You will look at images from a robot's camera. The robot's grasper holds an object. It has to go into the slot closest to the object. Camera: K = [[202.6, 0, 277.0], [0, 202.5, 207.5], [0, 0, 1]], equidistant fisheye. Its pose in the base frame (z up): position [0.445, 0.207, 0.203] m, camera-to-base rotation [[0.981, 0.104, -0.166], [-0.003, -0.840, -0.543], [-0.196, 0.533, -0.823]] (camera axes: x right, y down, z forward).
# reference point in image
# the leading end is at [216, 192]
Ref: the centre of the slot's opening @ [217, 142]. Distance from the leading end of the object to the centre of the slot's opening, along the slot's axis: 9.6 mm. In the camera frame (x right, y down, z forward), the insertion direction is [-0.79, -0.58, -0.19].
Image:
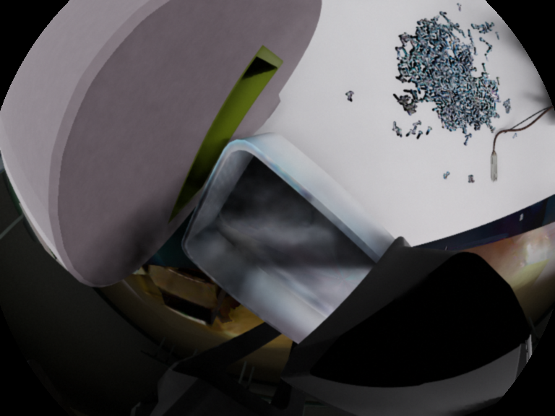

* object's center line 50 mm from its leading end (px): [306, 268]
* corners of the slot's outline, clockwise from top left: [256, 56], [278, 67], [202, 187], [170, 218]
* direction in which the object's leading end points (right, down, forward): [-0.76, -0.65, 0.00]
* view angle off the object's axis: 74°
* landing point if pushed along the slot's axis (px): [199, 179]
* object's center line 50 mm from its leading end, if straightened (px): [307, 255]
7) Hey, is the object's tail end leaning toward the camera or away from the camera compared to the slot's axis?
toward
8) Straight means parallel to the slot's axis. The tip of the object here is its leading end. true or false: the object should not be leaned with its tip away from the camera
true
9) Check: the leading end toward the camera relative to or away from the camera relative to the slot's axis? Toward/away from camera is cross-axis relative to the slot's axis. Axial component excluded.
away
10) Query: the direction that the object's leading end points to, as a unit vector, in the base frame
[-0.81, 0.55, -0.20]
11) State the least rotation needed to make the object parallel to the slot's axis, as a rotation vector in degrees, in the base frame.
[7, 9, -2]
